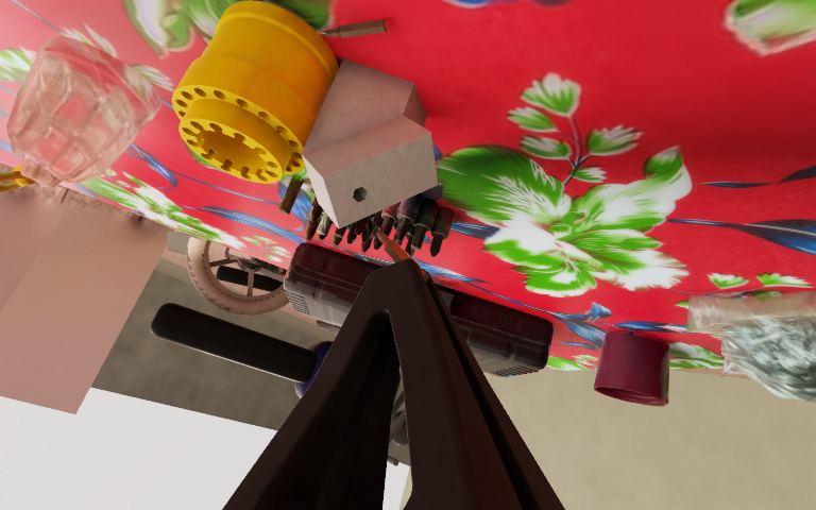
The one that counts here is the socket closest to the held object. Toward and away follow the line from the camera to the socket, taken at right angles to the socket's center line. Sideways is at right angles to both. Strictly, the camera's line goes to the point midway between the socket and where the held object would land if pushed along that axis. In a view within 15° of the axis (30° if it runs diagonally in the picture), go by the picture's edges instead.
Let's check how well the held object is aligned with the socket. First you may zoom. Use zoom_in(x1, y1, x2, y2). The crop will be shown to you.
zoom_in(310, 150, 430, 270)
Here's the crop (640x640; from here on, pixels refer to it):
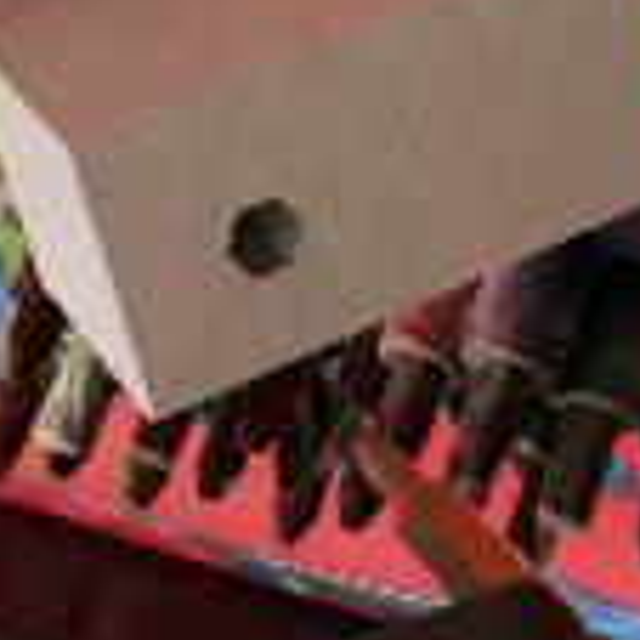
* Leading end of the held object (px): [361, 439]
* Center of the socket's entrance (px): [265, 238]
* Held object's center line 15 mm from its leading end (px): [483, 572]
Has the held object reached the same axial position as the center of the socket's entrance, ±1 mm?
No
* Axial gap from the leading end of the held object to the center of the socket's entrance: 23.6 mm
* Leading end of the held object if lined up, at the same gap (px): [430, 406]
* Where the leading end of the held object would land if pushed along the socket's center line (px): [202, 267]
